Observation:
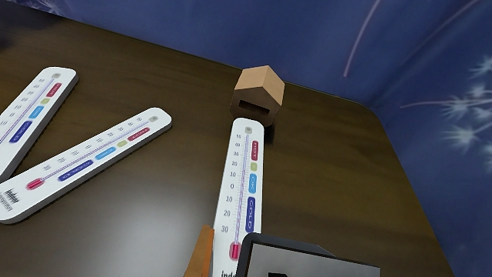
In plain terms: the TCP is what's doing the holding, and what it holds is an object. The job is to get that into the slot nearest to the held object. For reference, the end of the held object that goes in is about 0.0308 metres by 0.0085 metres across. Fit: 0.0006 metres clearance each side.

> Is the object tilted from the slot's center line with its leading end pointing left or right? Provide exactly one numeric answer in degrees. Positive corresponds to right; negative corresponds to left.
-7
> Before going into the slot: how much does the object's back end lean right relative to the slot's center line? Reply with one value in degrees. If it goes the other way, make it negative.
7
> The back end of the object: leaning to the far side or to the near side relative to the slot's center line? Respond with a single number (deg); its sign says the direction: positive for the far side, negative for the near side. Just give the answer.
-2
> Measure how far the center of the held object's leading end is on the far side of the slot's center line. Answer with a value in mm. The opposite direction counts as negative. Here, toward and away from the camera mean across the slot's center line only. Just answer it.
8
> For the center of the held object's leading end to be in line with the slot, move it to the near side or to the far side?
near side
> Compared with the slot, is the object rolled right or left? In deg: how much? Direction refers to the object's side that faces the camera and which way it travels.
left, 1°
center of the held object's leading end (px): (248, 122)
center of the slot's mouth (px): (254, 108)
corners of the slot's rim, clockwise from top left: (240, 99), (270, 109), (267, 116), (238, 106)
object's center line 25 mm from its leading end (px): (246, 140)
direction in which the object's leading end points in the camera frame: [0.08, -0.73, 0.68]
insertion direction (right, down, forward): [0.21, -0.72, 0.66]
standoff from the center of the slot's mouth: 13 mm
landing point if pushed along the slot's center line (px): (251, 113)
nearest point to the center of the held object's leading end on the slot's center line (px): (251, 116)
